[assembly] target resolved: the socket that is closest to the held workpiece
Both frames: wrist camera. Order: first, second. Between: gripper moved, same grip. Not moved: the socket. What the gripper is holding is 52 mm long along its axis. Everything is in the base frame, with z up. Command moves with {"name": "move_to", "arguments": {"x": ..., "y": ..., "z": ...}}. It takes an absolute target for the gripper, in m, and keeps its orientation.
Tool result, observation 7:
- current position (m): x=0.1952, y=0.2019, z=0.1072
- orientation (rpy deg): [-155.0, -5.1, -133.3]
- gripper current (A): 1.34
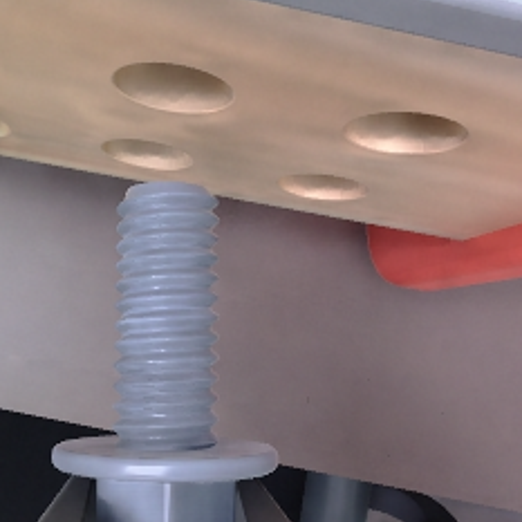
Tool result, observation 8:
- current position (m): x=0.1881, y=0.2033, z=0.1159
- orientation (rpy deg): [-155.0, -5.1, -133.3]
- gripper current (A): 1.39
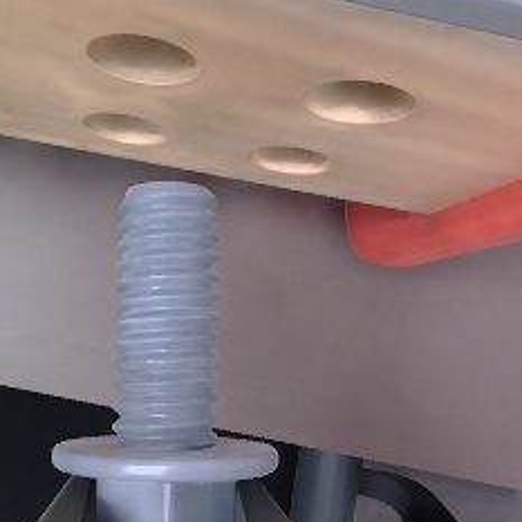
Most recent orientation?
[-155.0, -5.1, -133.3]
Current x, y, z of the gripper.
x=0.1881, y=0.2033, z=0.1159
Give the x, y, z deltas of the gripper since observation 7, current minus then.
x=-0.0071, y=0.0014, z=0.0087
